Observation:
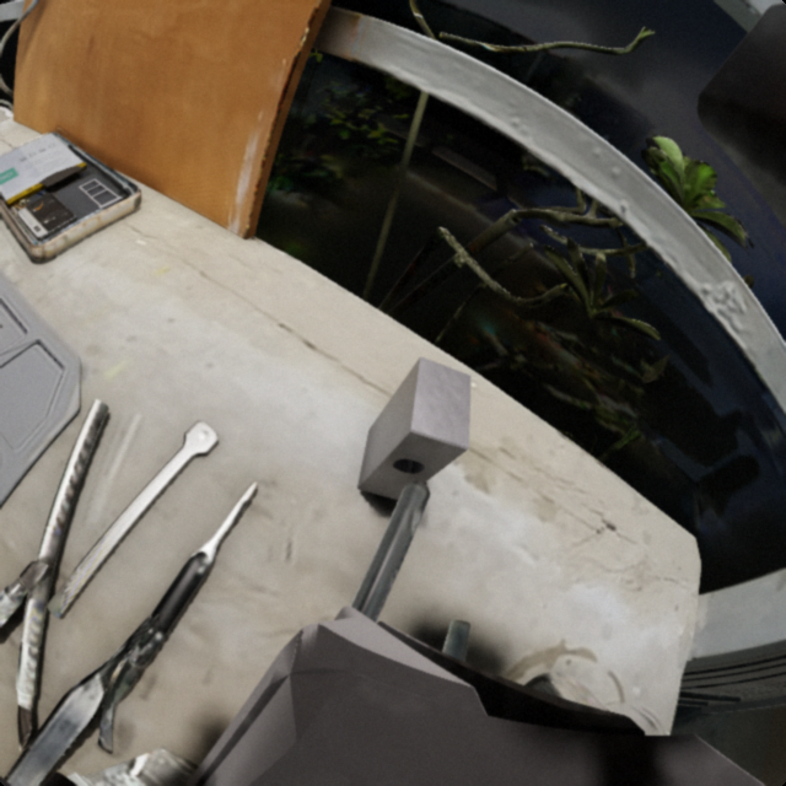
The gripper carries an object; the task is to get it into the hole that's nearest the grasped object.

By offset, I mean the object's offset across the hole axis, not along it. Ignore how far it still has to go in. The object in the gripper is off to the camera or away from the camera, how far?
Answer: Away from the camera, 5 mm.
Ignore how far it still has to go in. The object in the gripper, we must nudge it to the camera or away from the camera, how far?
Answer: To the camera, 5 mm.
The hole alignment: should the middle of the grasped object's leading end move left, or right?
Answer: Left
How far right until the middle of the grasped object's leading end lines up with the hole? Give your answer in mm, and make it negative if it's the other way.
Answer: -4
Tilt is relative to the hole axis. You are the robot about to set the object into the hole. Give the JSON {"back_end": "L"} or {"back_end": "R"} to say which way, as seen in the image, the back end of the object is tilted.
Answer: {"back_end": "L"}
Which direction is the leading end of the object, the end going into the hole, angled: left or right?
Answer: right
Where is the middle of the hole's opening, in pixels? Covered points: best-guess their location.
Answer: (408, 466)
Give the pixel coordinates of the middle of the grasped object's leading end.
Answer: (419, 485)
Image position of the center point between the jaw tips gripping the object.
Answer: (355, 631)
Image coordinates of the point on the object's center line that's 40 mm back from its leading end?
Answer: (371, 595)
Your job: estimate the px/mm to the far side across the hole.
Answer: 1.3
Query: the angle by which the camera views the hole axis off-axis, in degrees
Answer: 65 degrees
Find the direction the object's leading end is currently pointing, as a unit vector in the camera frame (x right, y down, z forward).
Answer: [0.38, -0.73, 0.57]
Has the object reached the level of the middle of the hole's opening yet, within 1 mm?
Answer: No
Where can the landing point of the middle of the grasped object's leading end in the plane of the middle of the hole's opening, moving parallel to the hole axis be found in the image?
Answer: (420, 473)
